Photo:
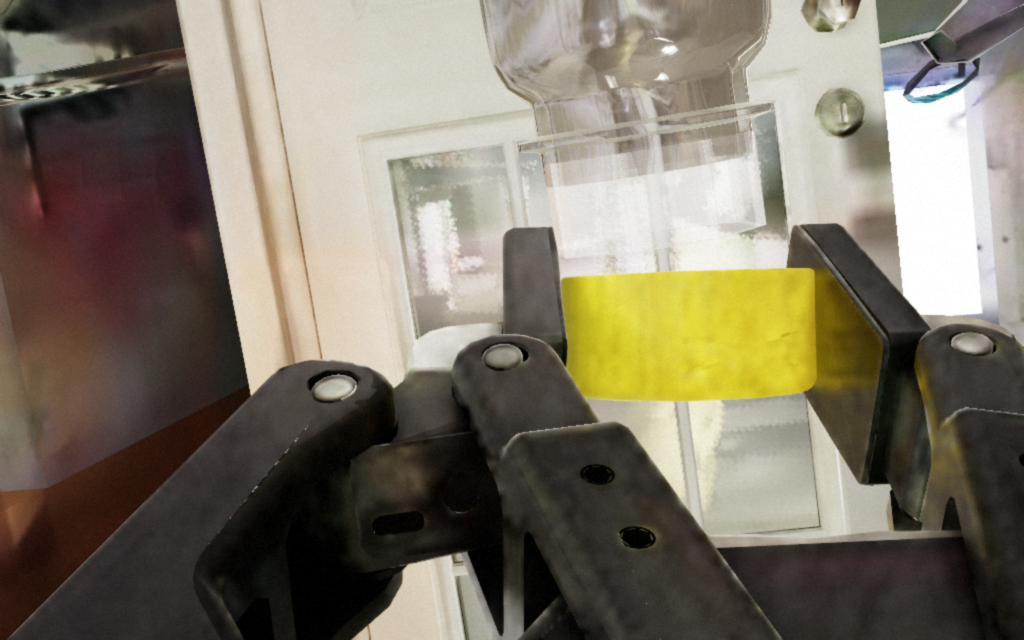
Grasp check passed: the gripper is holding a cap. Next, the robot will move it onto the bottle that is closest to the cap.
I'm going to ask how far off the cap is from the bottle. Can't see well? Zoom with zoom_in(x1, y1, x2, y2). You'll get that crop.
zoom_in(480, 70, 930, 520)
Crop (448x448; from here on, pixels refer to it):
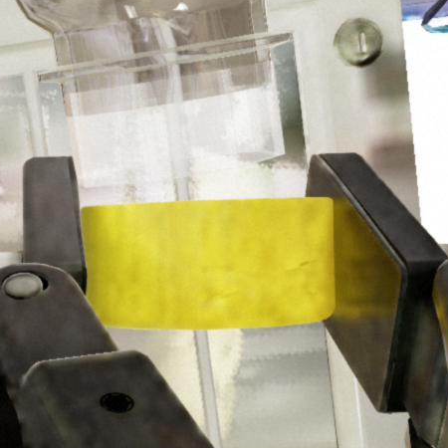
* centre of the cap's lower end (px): (204,202)
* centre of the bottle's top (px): (178,169)
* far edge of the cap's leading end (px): (202,204)
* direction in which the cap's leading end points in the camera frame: [-0.03, -1.00, -0.02]
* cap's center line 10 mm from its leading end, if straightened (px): (213,273)
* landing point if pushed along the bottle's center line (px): (199,165)
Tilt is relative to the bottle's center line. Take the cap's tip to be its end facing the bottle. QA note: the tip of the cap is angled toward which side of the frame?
Right
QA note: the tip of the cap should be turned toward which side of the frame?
Left
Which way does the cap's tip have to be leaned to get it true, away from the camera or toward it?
Toward
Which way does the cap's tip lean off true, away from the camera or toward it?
Away
